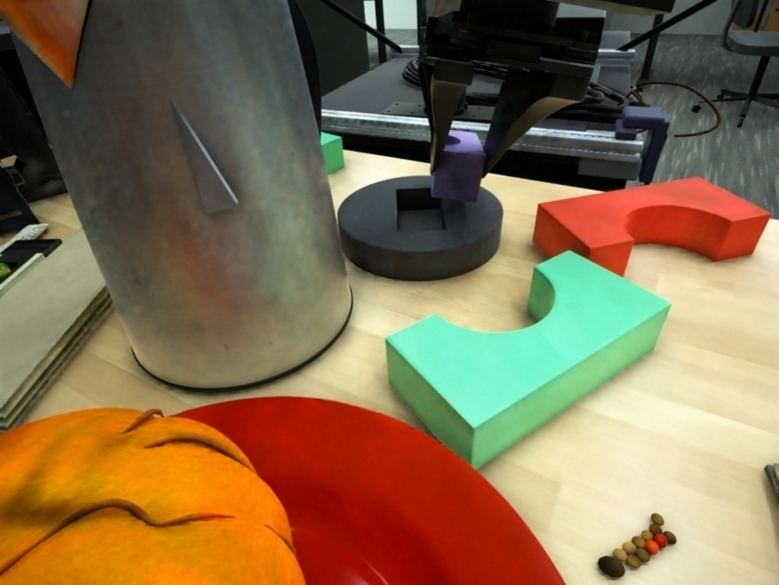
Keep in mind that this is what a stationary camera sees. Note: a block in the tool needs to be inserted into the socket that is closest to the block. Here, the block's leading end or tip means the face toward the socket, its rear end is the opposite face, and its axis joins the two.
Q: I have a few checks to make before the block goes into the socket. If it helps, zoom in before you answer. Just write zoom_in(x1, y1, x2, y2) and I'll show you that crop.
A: zoom_in(350, 80, 560, 290)
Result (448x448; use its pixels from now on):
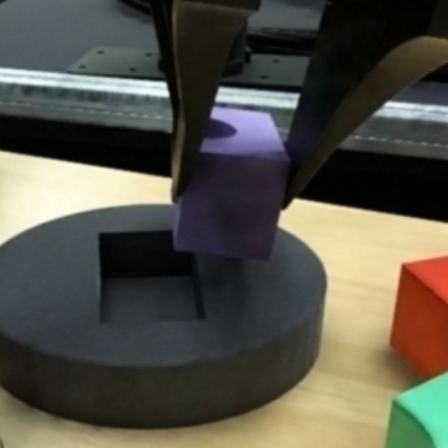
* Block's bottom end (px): (216, 223)
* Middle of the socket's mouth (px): (147, 272)
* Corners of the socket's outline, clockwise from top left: (98, 232), (192, 229), (206, 319), (96, 323)
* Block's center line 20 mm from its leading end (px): (225, 174)
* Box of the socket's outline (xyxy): [96, 229, 206, 323]
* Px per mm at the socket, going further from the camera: 1.1
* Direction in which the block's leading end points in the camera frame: [-0.10, 0.85, 0.52]
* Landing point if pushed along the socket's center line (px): (215, 257)

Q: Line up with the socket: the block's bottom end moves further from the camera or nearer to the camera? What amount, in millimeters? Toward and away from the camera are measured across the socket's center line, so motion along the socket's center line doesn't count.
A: 13.6 mm nearer

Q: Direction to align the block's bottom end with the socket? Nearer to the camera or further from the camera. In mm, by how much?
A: 13.6 mm nearer

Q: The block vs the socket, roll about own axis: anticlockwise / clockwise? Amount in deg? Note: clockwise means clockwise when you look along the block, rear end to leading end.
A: 2° clockwise

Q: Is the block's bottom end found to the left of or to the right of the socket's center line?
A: Right

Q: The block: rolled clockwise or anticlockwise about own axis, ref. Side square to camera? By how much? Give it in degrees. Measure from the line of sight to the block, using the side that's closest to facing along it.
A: 7° anticlockwise

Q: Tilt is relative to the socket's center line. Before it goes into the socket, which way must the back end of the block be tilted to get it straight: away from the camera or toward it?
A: The back end must be tilted 6° toward the camera.
